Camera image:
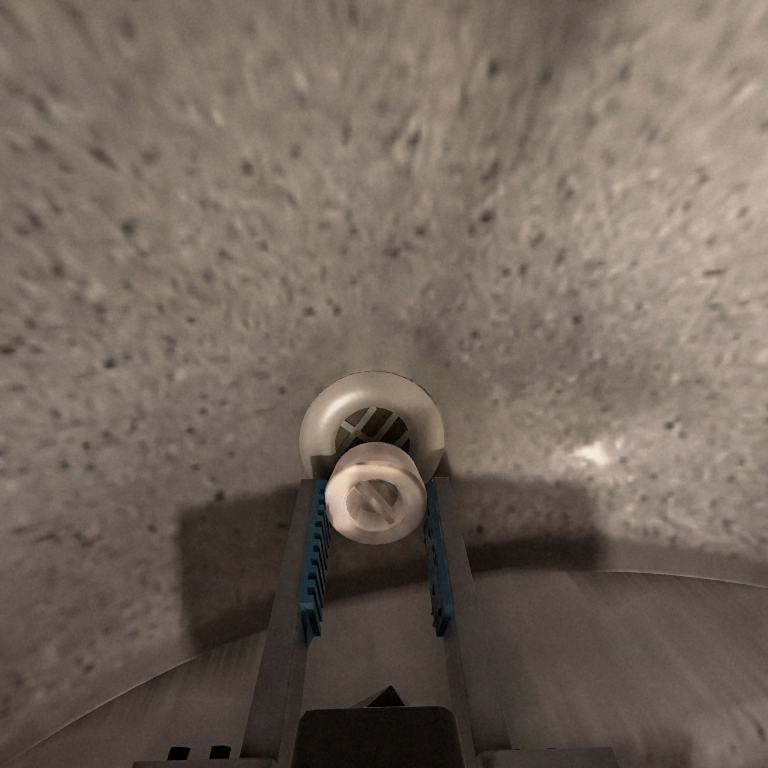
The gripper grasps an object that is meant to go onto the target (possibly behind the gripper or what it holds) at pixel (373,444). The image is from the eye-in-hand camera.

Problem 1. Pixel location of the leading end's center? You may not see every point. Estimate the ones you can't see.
(375, 477)

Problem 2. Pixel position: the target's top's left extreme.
(304, 457)

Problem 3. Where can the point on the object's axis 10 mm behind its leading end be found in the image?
(375, 494)

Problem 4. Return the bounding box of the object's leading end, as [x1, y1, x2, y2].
[333, 440, 417, 511]

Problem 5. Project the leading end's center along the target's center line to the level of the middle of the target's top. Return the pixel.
(374, 469)

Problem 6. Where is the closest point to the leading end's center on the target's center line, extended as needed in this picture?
(374, 451)

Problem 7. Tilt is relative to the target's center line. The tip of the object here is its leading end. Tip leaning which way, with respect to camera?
Toward the camera.

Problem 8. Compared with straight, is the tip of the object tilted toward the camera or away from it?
The tip is tilted 8.7° toward the camera.

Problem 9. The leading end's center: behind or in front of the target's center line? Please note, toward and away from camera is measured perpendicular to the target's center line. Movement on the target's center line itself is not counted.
behind

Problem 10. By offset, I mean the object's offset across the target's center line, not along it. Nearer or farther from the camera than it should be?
farther

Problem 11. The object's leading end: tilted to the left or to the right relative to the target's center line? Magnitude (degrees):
5.8° right

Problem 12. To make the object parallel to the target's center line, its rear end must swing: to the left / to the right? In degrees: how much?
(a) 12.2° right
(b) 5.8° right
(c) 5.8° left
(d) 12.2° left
b
